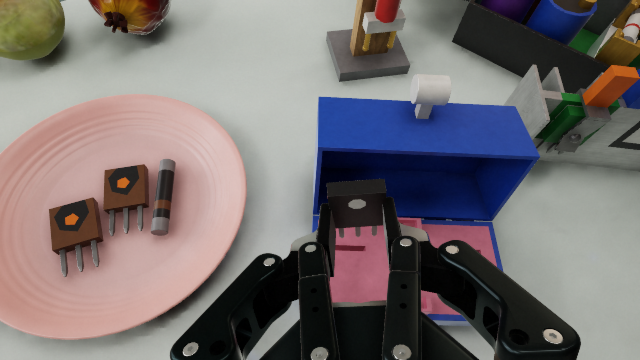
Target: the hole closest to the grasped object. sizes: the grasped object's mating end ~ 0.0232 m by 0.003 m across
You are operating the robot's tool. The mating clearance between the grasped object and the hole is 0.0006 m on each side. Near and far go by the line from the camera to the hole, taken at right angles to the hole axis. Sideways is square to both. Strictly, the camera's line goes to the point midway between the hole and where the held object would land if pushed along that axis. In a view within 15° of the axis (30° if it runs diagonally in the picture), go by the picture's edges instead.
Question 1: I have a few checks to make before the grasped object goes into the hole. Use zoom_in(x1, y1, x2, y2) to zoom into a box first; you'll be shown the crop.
zoom_in(300, 190, 410, 300)
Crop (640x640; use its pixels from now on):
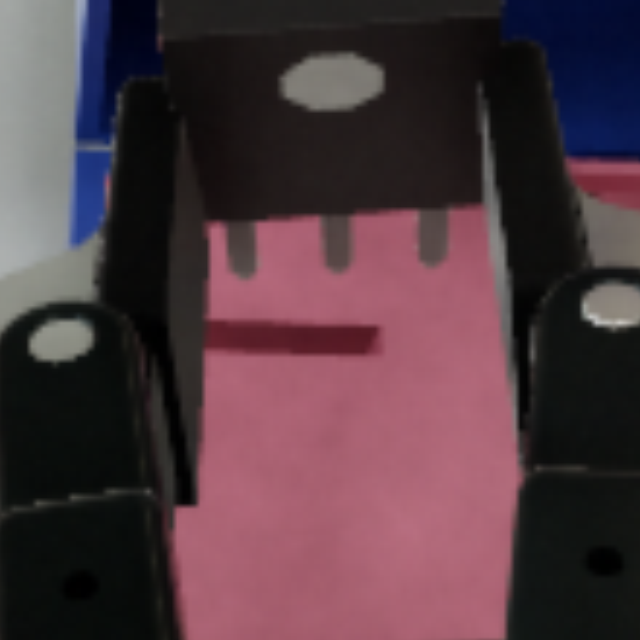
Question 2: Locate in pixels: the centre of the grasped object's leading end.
[338, 270]
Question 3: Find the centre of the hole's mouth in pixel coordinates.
[280, 338]
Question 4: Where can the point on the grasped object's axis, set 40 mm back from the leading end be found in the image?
[330, 70]
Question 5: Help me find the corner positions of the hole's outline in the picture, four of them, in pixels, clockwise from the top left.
[179, 318], [381, 325], [382, 358], [179, 351]
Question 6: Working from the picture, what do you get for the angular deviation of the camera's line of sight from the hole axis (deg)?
20 degrees
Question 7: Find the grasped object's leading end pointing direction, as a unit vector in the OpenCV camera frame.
[0.10, 0.59, 0.80]
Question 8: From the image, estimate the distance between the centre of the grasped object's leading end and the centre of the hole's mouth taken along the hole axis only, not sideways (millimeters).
34.5 mm
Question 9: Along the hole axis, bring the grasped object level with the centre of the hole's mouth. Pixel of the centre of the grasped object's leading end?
[297, 372]
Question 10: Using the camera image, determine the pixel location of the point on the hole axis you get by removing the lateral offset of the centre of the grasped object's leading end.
[319, 233]
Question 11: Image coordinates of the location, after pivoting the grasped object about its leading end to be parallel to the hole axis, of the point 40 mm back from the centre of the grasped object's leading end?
[400, 114]
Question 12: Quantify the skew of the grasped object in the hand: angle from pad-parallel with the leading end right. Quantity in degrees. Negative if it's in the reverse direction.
-3
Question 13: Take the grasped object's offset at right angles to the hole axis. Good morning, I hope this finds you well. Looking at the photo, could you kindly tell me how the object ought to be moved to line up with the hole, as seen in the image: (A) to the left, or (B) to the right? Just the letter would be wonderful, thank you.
A
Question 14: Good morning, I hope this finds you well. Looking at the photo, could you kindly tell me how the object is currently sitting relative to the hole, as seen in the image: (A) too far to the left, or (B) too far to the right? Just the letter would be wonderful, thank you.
B
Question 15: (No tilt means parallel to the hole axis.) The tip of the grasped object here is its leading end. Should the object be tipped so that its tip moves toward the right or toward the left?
Its tip should move toward the left.
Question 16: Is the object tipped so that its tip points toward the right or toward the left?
Its tip points toward the right.
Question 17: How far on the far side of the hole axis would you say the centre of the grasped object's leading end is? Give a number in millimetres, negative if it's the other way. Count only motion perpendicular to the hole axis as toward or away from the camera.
-3.2
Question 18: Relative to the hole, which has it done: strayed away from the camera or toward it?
toward
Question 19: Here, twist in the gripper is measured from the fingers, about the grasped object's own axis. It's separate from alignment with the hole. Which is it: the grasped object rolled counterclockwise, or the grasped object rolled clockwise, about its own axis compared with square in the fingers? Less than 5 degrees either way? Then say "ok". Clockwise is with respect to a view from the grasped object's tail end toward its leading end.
ok
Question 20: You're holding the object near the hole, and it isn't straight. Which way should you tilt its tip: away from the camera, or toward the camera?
away
